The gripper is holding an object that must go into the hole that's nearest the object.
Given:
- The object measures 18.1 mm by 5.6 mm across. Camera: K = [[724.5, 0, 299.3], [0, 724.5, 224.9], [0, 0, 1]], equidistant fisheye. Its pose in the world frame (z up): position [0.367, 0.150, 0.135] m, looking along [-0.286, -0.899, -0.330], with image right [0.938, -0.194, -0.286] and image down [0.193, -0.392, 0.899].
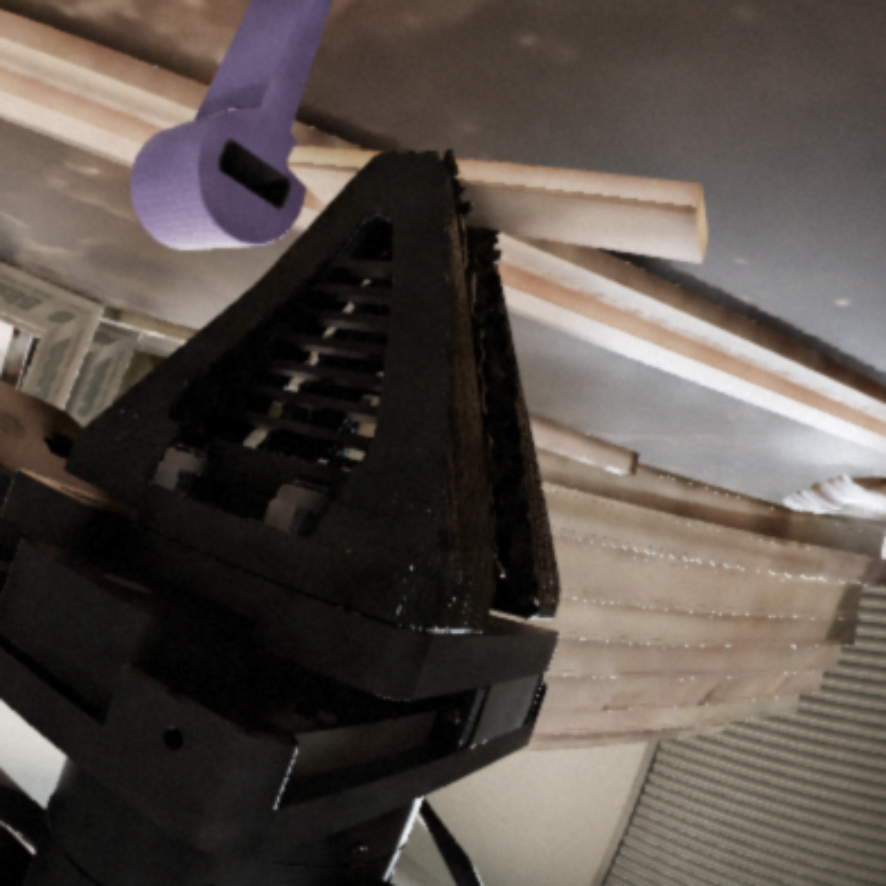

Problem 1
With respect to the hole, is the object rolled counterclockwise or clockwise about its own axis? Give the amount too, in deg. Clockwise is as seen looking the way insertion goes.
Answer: Clockwise, 3°

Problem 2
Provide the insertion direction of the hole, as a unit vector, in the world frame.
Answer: [-0.83, -0.56, 0.00]

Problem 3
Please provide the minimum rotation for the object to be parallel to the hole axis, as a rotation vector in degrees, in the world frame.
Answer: [-4, 5, 12]

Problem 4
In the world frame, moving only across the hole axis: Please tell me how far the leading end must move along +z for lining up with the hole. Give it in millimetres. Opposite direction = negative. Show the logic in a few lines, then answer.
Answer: Move toward the bottom of the picture ≈ -2.6 mm, along [0.32, -0.48, 0.81]
Move to the far side ≈ 2.1 mm, along [0.45, -0.68, -0.58]
z: -2.6 × 0.81 + 2.1 × -0.58 = -3.3 mm
Final answer: -3.3

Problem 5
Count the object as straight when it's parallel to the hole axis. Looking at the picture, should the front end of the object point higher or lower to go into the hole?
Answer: lower

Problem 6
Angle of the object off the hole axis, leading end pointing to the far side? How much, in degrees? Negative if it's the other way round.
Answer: -6

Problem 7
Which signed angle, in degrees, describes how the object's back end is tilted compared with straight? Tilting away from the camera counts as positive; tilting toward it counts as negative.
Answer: +6°

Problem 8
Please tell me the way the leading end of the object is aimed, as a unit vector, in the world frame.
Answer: [-0.92, -0.38, -0.11]

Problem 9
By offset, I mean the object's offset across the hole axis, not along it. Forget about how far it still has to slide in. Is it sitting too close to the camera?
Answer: Yes

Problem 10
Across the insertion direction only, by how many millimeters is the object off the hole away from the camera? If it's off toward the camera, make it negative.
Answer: -2.1 mm

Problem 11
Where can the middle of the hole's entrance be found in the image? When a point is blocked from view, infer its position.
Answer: [255, 174]

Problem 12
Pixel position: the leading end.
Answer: [313, 176]

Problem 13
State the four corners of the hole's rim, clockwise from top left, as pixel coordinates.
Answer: [229, 139], [290, 180], [280, 209], [218, 168]

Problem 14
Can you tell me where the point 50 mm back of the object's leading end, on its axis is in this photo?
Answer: [531, 203]

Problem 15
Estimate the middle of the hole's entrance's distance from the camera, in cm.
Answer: 17.3 cm

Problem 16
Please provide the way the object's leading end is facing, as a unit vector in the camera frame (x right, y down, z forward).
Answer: [-0.76, -0.13, 0.64]

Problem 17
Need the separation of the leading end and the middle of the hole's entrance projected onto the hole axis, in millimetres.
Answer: 21.6 mm

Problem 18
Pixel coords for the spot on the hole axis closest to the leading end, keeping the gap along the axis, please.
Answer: [318, 163]

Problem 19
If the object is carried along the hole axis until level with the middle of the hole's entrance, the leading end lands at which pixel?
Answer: [250, 186]

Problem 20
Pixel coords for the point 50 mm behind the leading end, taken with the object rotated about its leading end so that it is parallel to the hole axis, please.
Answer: [515, 146]
